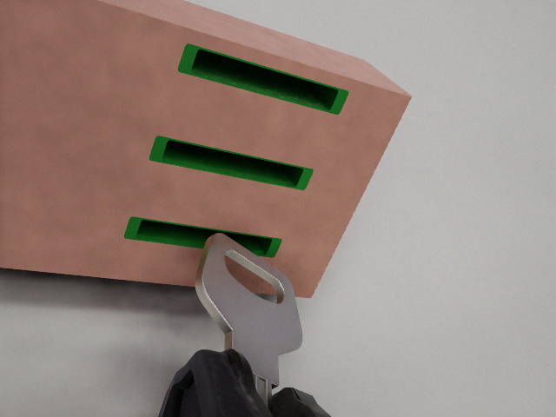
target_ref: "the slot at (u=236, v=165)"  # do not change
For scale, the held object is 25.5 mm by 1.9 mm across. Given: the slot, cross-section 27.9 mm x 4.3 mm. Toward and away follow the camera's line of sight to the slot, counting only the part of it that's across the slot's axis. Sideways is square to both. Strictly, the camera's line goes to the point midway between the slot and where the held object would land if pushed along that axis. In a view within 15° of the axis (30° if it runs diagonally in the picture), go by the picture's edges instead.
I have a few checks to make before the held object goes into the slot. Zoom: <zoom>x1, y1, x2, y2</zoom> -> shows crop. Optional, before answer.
<zoom>140, 97, 460, 417</zoom>
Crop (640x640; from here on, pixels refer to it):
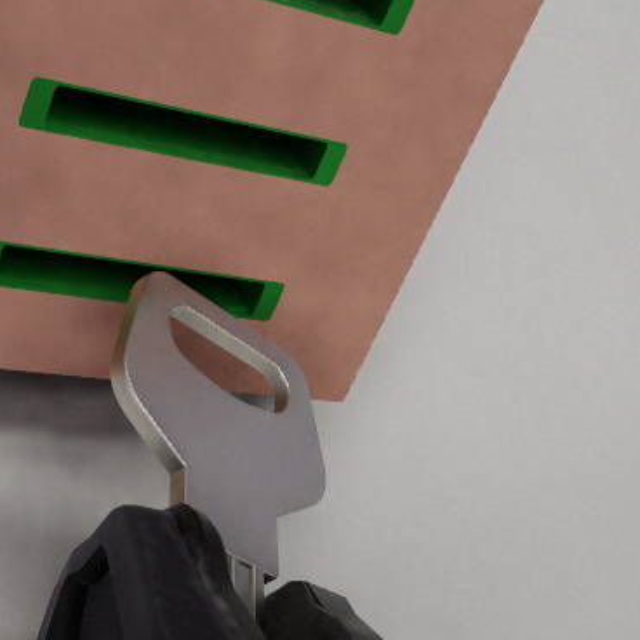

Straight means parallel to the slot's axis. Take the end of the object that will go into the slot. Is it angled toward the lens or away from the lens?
Toward the lens

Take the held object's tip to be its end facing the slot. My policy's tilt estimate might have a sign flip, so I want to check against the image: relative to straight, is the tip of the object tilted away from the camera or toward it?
The tip is tilted toward the camera.

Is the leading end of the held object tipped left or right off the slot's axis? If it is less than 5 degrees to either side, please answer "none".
Right

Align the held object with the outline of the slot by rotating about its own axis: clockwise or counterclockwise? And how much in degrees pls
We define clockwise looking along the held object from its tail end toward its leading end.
22.5 degrees counterclockwise

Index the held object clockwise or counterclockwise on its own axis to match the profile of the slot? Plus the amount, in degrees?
22.5 degrees counterclockwise

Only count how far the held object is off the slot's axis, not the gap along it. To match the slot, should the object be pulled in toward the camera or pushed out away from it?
Pulled in
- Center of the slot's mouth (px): (192, 135)
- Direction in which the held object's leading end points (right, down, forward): [-0.03, -0.71, 0.70]
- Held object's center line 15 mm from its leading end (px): (224, 451)
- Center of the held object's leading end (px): (224, 317)
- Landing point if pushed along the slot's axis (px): (199, 269)
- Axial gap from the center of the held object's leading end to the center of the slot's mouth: 8 mm
